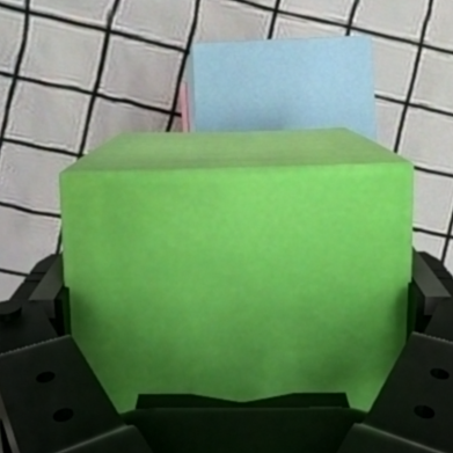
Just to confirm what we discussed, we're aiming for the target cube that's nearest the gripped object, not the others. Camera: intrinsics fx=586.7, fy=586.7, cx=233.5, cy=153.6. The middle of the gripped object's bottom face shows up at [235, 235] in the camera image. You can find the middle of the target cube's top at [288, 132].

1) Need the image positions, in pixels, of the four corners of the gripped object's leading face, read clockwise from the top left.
[119, 131], [346, 126], [344, 333], [129, 339]
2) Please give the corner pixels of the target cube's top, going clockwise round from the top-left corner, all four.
[189, 41], [372, 33], [383, 218], [201, 233]
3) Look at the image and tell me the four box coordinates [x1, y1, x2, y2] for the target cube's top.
[189, 33, 383, 233]
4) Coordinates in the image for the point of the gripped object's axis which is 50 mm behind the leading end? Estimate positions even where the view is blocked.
[239, 294]
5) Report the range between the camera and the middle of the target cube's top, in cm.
22.6 cm
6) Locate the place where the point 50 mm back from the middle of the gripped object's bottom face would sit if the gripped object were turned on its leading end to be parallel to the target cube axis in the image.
[259, 270]
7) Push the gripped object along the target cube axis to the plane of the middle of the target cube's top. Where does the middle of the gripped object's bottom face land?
[226, 222]
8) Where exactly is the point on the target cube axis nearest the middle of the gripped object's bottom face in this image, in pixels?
[307, 131]
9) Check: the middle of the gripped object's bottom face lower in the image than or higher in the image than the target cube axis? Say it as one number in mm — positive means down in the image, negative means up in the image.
34.1
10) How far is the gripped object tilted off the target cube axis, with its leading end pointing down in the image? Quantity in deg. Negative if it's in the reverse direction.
-7
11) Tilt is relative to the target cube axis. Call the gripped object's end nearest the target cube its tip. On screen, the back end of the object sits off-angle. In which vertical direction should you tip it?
Up
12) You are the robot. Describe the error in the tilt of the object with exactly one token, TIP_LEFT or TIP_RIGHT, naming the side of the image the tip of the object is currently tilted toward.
TIP_RIGHT
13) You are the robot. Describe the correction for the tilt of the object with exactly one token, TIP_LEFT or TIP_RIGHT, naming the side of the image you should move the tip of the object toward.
TIP_LEFT
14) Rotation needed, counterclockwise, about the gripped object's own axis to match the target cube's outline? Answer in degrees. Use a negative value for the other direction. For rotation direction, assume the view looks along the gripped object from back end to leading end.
2
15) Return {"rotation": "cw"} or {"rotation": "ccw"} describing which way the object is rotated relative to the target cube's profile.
{"rotation": "cw"}
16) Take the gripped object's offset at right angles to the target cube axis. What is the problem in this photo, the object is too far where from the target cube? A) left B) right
A
